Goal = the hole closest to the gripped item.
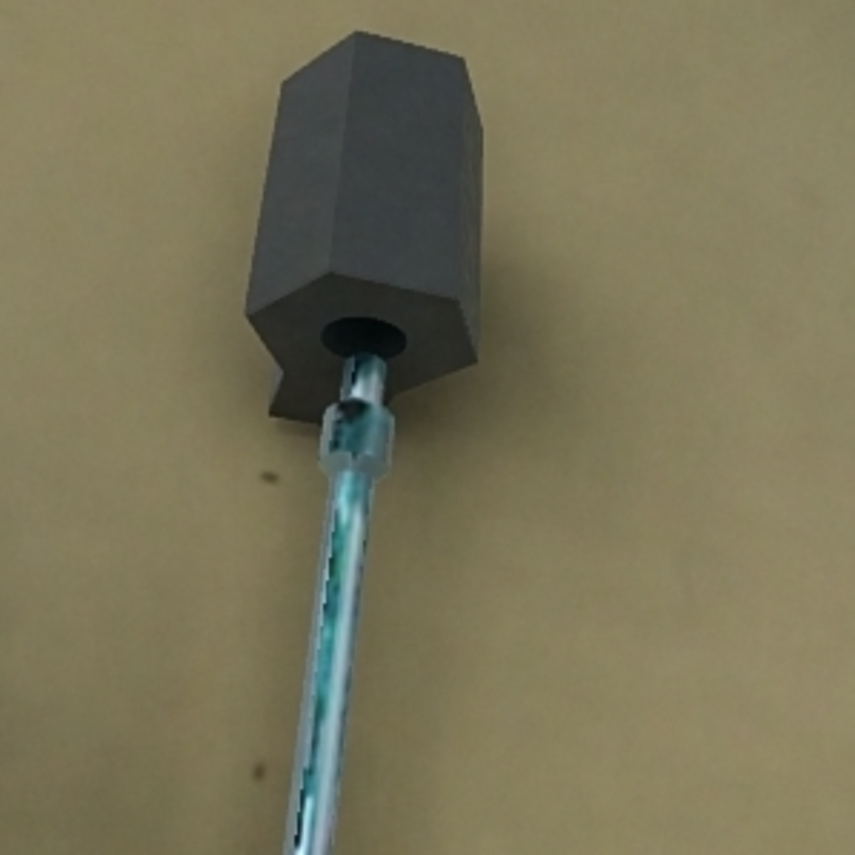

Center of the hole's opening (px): (363, 339)
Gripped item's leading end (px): (366, 360)
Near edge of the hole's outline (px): (365, 316)
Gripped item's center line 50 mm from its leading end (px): (327, 684)
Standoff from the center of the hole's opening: 1.2 mm
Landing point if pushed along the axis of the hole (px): (367, 353)
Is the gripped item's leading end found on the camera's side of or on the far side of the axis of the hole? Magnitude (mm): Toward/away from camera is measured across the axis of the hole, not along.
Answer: Far side, 4.0 mm
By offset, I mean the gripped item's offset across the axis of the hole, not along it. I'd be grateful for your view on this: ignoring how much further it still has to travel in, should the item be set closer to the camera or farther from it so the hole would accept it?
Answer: closer
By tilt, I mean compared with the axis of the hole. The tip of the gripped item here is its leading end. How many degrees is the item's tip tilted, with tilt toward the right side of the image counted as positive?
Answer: 1.6°
